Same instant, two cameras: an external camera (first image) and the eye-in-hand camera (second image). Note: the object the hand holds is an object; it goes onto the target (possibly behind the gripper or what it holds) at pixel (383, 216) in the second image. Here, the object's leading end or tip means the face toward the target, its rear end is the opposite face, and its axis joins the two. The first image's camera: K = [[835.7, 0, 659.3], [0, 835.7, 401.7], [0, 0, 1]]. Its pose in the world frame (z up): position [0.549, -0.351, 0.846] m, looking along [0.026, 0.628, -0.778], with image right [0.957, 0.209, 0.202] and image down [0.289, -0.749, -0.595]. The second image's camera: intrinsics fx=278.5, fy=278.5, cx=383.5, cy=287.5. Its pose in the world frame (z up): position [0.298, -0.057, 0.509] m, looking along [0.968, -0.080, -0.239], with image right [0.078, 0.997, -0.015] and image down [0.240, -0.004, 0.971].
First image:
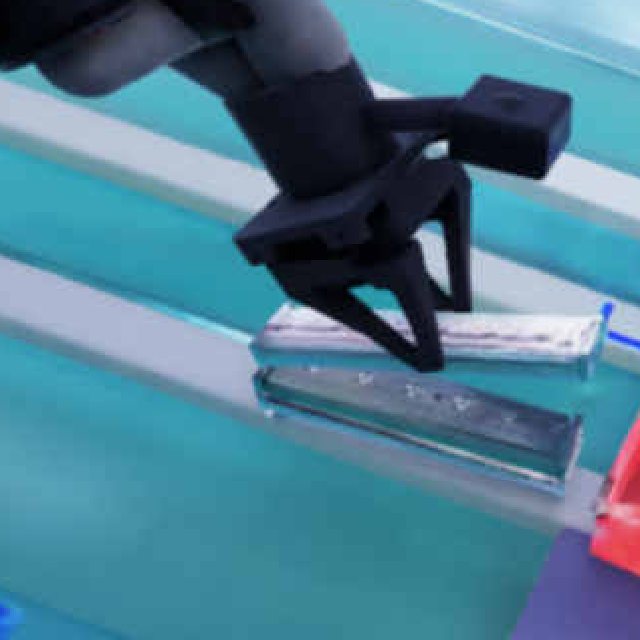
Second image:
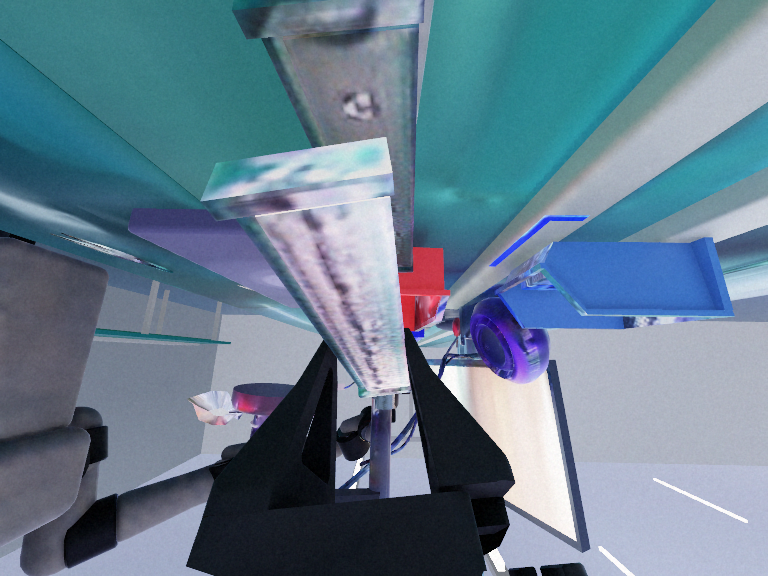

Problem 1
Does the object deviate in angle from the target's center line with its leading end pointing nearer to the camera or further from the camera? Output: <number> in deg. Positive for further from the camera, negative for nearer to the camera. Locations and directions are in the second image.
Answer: +20
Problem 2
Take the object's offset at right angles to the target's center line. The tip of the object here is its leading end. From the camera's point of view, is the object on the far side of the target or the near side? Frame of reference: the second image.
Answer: The far side
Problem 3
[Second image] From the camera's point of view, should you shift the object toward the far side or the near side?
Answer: The near side
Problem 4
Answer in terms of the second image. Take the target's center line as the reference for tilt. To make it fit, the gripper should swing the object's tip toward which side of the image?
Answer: Right
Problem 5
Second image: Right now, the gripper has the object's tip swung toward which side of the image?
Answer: Left
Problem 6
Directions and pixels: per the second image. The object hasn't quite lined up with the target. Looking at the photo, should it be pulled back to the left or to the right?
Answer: It should be pulled back to the right.
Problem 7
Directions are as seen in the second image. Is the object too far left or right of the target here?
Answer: left
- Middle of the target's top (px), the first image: (425, 395)
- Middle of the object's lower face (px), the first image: (431, 349)
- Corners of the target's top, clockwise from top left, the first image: (297, 335), (571, 415), (556, 458), (270, 375)
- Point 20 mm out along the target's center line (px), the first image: (424, 374)
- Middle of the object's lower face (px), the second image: (364, 325)
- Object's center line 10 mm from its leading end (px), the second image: (366, 343)
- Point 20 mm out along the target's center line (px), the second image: (382, 252)
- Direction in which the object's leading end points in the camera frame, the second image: [-0.09, -0.83, 0.55]
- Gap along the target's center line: 56 mm
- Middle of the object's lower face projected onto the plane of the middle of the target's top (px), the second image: (368, 224)
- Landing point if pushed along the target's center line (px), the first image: (432, 411)
